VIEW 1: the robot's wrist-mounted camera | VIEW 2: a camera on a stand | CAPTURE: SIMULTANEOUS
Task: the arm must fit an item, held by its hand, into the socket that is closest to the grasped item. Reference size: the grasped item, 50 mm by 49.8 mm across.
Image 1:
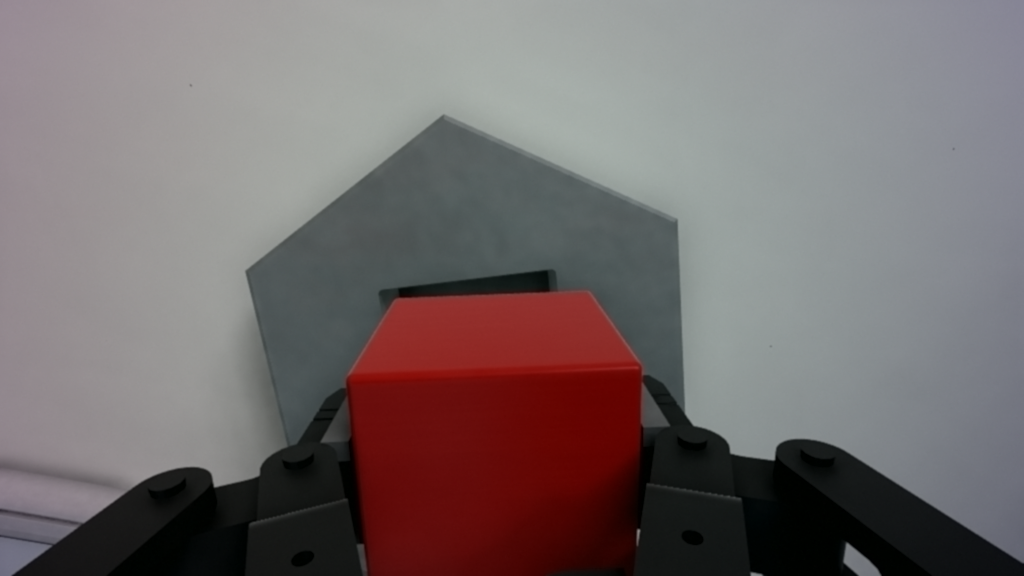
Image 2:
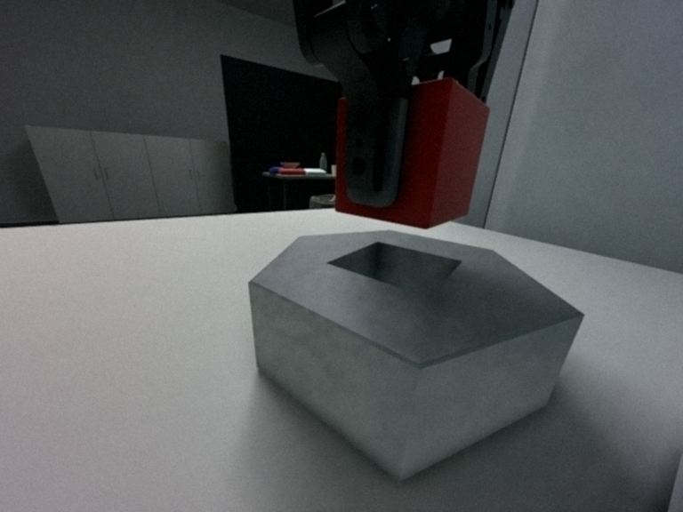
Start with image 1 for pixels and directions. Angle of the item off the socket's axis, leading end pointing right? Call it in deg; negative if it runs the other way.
0
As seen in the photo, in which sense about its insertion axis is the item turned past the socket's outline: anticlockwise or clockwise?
clockwise
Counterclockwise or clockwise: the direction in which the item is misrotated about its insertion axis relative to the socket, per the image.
clockwise
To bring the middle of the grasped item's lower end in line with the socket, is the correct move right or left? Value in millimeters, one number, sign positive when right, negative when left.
-5.2
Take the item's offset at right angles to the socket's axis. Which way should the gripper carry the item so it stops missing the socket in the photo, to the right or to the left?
It should carry it to the left.
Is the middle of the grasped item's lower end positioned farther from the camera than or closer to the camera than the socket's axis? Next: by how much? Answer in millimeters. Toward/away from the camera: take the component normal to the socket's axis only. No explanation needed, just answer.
closer, 3.6 mm
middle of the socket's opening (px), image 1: (478, 362)
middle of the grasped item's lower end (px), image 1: (496, 384)
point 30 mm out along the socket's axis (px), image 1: (475, 406)
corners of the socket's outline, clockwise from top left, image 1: (377, 290), (555, 268), (571, 428), (406, 449)
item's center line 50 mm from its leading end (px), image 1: (500, 501)
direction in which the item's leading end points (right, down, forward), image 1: [-0.04, -0.25, 0.97]
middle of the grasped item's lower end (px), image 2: (402, 214)
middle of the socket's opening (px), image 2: (396, 262)
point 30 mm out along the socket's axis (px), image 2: (403, 204)
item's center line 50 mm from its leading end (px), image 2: (415, 102)
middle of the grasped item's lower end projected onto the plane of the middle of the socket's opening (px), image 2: (396, 258)
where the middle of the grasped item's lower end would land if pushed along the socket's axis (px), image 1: (495, 351)
